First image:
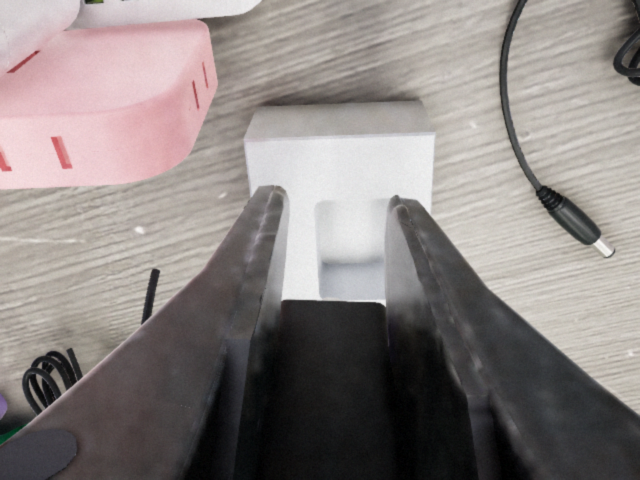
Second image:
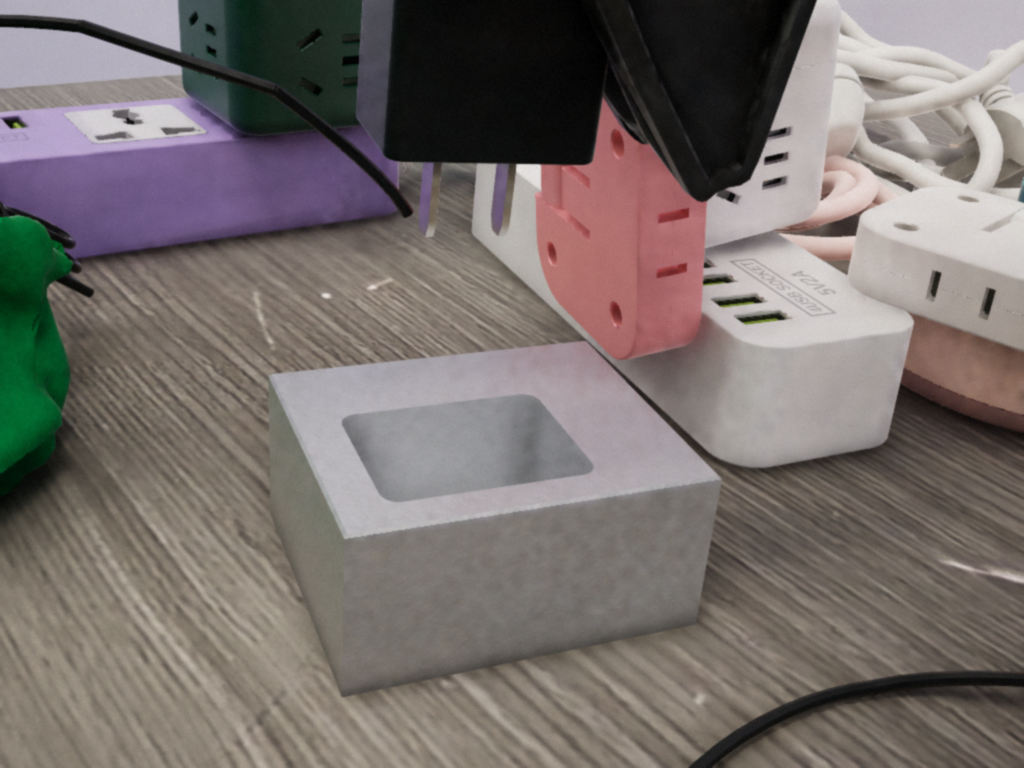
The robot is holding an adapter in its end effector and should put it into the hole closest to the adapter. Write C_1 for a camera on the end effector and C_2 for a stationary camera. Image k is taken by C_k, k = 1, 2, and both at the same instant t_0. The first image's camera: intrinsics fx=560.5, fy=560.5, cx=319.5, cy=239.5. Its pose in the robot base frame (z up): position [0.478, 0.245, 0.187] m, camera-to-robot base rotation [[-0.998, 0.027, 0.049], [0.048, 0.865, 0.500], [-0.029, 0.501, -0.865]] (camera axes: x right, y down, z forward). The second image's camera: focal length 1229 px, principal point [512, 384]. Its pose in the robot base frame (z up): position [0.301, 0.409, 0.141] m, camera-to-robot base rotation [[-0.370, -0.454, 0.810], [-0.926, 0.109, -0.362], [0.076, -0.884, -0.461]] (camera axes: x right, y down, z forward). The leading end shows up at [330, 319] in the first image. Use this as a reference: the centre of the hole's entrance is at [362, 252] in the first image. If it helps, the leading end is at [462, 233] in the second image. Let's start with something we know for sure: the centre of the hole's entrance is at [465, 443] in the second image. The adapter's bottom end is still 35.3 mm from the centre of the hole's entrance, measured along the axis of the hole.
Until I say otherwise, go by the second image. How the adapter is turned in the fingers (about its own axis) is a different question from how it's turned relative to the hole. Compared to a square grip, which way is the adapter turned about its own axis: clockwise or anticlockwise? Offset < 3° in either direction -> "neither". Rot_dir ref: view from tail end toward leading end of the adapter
neither
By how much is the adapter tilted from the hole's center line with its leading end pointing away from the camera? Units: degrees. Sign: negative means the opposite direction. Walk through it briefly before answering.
If it were straight, the adapter would be seen about 69° from end-on
It's seen about 70° from end-on
Its tail end leans 70 - 69 = 1° further from the camera, so its leading end points nearer to the camera
Final answer: -1
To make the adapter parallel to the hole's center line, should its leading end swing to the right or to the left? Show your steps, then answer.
Leading end at [462, 233]
30 mm back along its center line: [481, 53]
If it were straight, that would be at [473, 53]
The difference has a component of 7.5 px to the right
At about 6.37 px/mm, that's 7.5 / 6.37 = 1.2 mm
Its tail end leans asin(1.2 / 30) = 2° that way, so its leading end points to the left
Final answer: Right
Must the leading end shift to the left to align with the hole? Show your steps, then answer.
Leading end at [462, 233], hole at [465, 443]
Gap along the axis ≈ 35.3 mm
Pushed straight in, it lands at [451, 416]
Its miss has a component of 15.8 px to the left
Scale that way ≈ 5.62 px/mm
Offset = 15.8 / 5.62 = 2.8 mm
Final answer: No
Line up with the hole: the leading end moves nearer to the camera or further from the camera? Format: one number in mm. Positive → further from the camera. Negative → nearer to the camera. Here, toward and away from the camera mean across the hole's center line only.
-9.3
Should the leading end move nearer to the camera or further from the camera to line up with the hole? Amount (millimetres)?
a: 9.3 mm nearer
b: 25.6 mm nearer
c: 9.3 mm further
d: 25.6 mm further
a
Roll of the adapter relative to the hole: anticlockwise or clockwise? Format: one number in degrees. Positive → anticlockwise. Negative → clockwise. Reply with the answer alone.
-4
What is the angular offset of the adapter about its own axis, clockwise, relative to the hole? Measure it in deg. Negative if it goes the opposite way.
4
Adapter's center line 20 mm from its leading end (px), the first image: [329, 368]
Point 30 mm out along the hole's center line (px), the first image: [366, 308]
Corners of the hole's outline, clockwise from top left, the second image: [337, 416], [533, 392], [600, 472], [384, 504]
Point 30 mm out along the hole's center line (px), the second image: [476, 285]
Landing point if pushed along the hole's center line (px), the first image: [332, 250]
